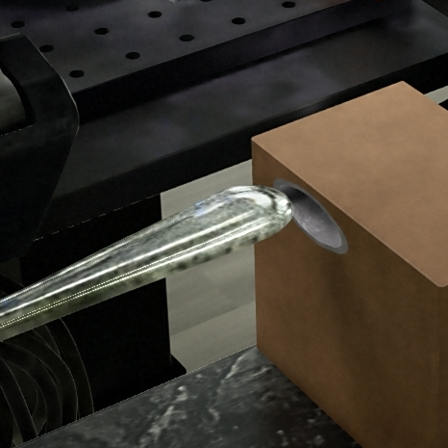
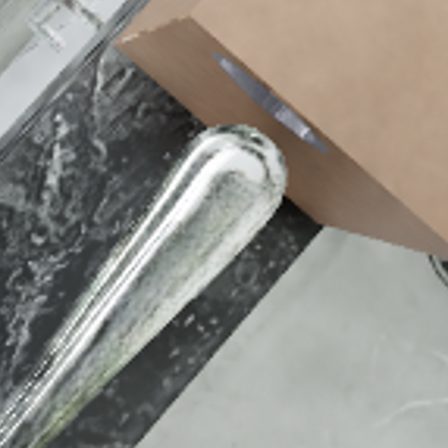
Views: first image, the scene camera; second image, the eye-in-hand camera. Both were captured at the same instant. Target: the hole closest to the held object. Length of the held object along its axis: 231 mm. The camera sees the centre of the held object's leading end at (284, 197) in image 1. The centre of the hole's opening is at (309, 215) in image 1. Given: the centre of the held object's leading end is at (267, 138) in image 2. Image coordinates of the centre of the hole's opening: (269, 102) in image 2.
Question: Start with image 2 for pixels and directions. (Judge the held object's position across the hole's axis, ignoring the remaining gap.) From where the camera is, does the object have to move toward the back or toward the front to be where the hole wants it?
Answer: back

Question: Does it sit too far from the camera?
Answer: No.

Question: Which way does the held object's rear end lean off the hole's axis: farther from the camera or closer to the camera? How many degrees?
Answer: farther, 1.5 degrees

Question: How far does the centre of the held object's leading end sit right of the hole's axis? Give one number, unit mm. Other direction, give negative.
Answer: 4.4

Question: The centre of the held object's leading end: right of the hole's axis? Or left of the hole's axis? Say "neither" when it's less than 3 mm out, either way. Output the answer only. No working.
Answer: right
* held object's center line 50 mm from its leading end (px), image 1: (111, 271)
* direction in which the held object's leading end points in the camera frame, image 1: [0.82, -0.34, 0.47]
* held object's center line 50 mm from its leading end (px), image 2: (106, 325)
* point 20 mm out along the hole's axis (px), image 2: (210, 172)
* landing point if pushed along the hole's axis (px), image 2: (294, 106)
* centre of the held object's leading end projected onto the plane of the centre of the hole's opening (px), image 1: (312, 185)

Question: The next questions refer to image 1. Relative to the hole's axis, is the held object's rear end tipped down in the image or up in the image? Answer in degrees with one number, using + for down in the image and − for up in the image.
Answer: 1.2

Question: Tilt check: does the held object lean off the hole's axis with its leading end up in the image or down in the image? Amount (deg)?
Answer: up, 1.2 degrees
